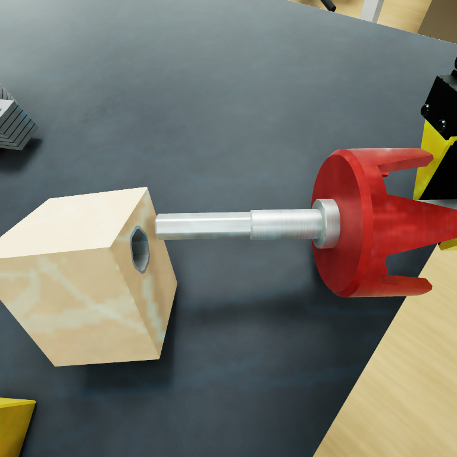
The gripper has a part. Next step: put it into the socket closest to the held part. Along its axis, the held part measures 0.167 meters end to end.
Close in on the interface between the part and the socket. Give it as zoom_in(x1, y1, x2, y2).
zoom_in(100, 160, 260, 320)
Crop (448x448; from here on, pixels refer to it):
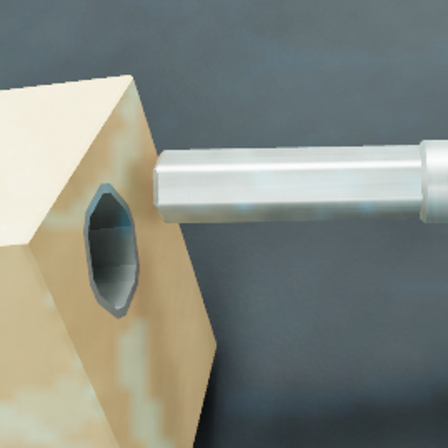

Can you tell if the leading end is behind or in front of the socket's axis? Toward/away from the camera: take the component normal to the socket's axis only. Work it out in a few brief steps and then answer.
Leading end at (160, 186), socket at (113, 250)
Gap along the axis ≈ 5.0 mm
Pushed straight in, it lands at (127, 190)
Its miss has a component of 19.7 px away from the viewer
Scale that way ≈ 2.79 px/mm
Offset = 19.7 / 2.79 = 7.1 mm
=> Behind

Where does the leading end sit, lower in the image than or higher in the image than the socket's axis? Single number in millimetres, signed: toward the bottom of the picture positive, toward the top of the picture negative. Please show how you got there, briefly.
Leading end at (160, 186), socket at (113, 250)
Gap along the axis ≈ 5.0 mm
Pushed straight in, it lands at (127, 190)
Its miss has a component of 58.3 px toward the top of the picture
Scale that way ≈ 7.12 px/mm
Offset = 58.3 / 7.12 = 8.2 mm
=> -8.2

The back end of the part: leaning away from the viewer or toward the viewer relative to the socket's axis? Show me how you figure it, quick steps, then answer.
If it were straight, the part would be seen about 71° from end-on
It's seen about 75° from end-on
Its back end leans 75 - 71 = 4° away from the viewer, so its leading end points toward the viewer
=> Away

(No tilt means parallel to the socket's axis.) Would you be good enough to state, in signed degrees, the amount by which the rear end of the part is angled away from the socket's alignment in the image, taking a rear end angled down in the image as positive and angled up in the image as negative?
+5°

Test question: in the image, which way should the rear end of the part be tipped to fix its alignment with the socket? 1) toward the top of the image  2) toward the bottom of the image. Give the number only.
1

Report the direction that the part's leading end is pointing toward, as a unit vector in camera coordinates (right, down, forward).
[-1.00, 0.02, 0.00]

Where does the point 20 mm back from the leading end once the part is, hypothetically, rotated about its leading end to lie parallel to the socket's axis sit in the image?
(296, 172)
